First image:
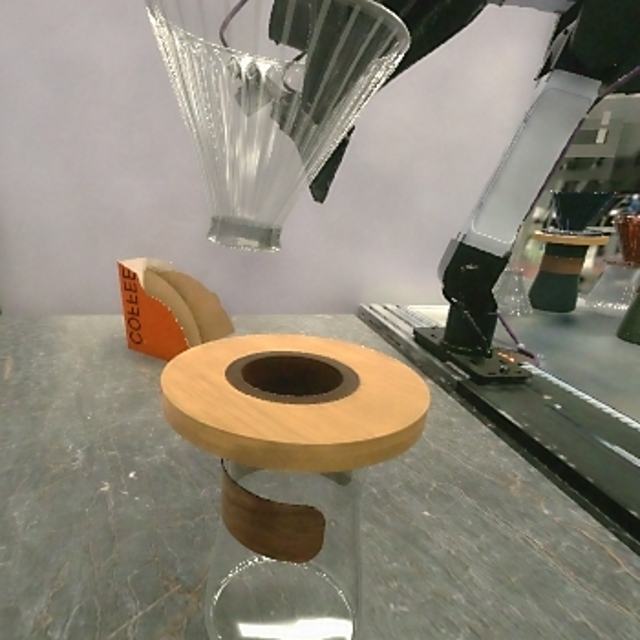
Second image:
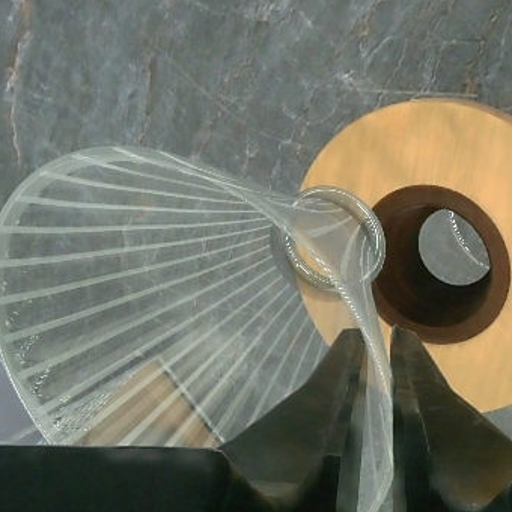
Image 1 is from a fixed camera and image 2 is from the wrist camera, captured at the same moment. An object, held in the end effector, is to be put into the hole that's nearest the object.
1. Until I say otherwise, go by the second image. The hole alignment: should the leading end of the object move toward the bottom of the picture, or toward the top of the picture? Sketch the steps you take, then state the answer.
Leading end at (333, 239), hole at (428, 267)
Gap along the axis ≈ 56.2 mm
Pushed straight in, it lands at (409, 199)
Its miss has a component of 64.9 px toward the top of the picture
Scale that way ≈ 2.63 px/mm
Offset = 64.9 / 2.63 = 24.7 mm
Answer: down

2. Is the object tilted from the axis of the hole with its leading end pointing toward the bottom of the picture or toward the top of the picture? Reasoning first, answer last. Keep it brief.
Leading end at (333, 239)
50 mm back along its center line: (246, 316)
If it were straight, that would be at (229, 293)
The difference has a component of 21.3 px toward the bottom of the picture
At about 3.94 px/mm, that's 21.3 / 3.94 = 5.4 mm
Its back end leans asin(5.4 / 50) = 6° that way, so its leading end points toward the top of the picture
Answer: up

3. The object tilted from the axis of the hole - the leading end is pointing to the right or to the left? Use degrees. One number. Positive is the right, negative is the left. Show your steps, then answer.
Leading end at (333, 239)
50 mm back along its center line: (246, 316)
If it were straight, that would be at (229, 293)
The difference has a component of 14.4 px to the right
At about 3.53 px/mm, that's 14.4 / 3.53 = 4.1 mm
Its back end leans asin(4.1 / 50) = 5° that way, so its leading end points to the left
Answer: -5
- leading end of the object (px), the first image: (243, 245)
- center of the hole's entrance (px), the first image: (291, 373)
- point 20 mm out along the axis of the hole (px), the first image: (294, 332)
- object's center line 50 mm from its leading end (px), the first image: (263, 117)
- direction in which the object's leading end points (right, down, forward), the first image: [-0.15, 0.91, 0.39]
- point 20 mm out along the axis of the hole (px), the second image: (406, 284)
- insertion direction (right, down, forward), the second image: [0.45, -0.31, 0.84]
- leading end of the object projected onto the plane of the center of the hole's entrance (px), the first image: (241, 363)
